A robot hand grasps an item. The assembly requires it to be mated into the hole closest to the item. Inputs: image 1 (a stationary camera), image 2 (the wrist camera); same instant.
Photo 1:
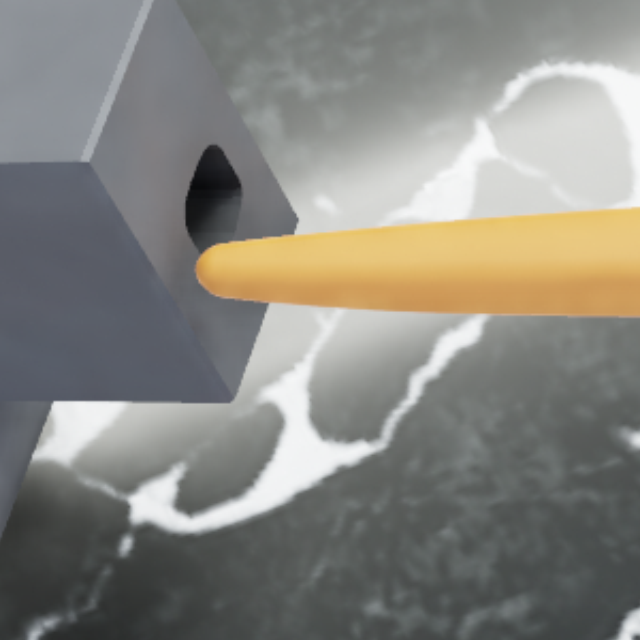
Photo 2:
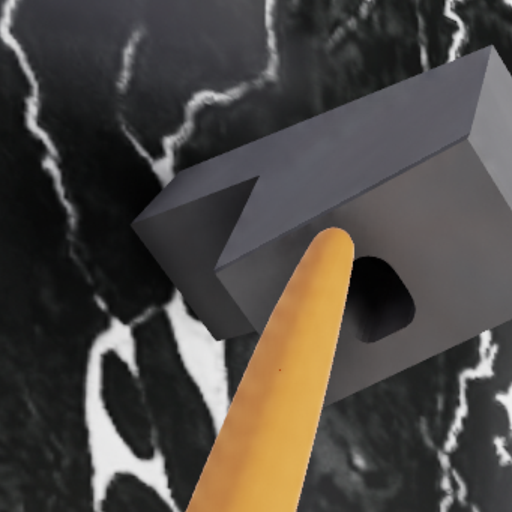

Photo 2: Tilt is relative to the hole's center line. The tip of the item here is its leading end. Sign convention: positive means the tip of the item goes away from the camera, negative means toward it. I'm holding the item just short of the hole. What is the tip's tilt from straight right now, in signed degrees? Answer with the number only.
-9

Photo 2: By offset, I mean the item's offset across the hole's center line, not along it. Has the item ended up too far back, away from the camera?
No

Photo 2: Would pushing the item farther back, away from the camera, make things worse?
No
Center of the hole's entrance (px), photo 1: (214, 207)
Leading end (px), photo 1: (196, 270)
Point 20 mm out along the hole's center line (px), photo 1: (434, 203)
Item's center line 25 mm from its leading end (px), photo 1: (496, 263)
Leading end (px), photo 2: (337, 235)
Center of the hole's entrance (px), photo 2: (367, 300)
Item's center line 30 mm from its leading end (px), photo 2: (271, 433)
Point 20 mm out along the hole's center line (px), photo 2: (335, 401)
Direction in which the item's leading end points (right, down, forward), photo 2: [0.22, -0.69, 0.69]
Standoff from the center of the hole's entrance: 2.1 mm
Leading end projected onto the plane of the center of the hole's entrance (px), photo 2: (341, 226)
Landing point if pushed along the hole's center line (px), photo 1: (174, 270)

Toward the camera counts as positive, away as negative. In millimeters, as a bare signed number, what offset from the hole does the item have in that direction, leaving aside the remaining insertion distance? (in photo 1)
7.1
